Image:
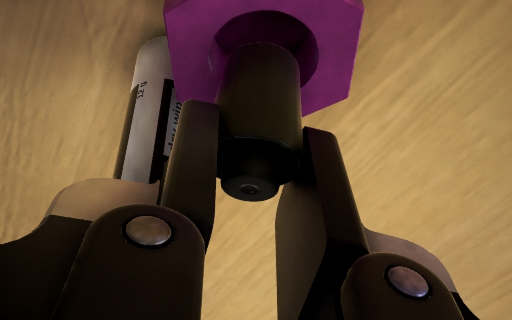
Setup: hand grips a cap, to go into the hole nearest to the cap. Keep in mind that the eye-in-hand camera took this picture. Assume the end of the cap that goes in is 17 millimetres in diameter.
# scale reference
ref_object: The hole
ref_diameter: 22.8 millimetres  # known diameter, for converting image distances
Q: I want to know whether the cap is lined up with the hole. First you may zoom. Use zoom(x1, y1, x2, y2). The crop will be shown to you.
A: zoom(80, 0, 380, 300)
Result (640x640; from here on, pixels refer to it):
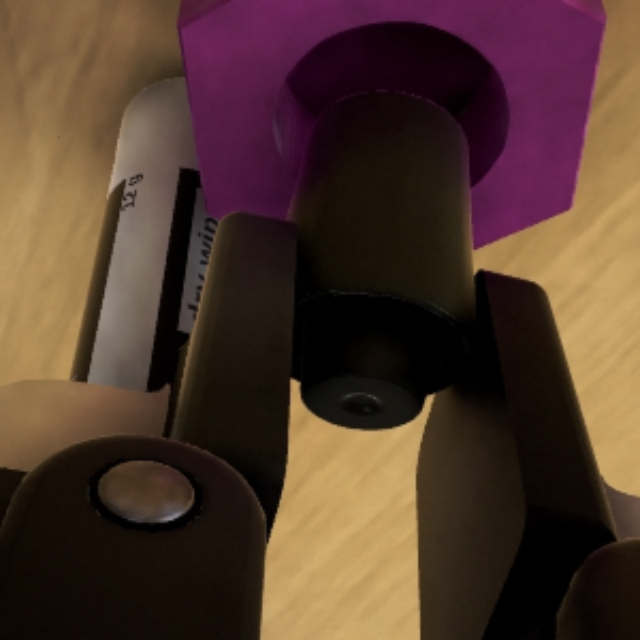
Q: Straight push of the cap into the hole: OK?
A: Not yet. Swing the cap's tail end 7 deg right and 11 deg toward the camera, pivoting on its leading end. Then push it straight in.
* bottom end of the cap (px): [388, 146]
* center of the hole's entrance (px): [391, 127]
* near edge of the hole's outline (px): [385, 20]
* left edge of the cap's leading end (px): [308, 143]
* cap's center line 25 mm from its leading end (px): [364, 375]
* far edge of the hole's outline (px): [396, 216]
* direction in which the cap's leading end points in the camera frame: [0.09, -0.85, 0.52]
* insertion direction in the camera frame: [-0.03, -0.74, 0.67]
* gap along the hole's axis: 3.2 mm
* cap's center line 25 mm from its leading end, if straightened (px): [399, 342]
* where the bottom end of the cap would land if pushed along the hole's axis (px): [387, 125]
